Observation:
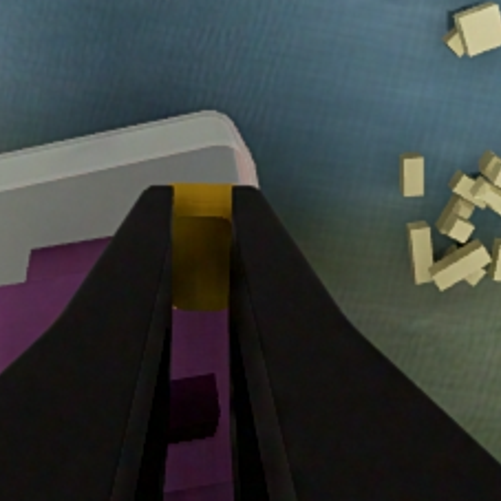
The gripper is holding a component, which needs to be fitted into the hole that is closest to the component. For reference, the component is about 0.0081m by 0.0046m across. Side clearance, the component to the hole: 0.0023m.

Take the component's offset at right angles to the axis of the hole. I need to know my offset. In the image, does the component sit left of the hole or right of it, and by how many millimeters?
Right of it, 5.8 mm

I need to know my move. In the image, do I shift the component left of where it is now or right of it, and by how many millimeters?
Left of it, 5.8 mm

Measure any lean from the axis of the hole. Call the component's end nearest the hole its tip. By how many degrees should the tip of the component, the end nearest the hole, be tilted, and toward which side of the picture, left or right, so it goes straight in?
6° to the right

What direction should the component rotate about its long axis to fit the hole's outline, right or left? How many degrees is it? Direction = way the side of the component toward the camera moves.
right, 8°

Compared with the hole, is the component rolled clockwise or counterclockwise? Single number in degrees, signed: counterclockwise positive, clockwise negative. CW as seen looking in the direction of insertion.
-8

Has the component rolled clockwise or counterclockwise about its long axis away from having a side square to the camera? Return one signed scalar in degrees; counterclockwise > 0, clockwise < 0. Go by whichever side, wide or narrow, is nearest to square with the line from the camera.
-1

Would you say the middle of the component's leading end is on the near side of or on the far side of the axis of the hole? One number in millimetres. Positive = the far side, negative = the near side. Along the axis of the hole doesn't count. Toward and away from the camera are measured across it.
1.2
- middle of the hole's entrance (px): [170, 411]
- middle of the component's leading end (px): [201, 299]
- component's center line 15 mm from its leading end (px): [202, 205]
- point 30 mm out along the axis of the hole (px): [141, 239]
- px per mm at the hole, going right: 7.9
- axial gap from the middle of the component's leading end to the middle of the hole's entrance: 17.5 mm
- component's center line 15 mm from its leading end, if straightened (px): [188, 206]
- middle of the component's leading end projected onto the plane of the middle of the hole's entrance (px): [213, 394]
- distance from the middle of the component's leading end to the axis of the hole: 5.9 mm
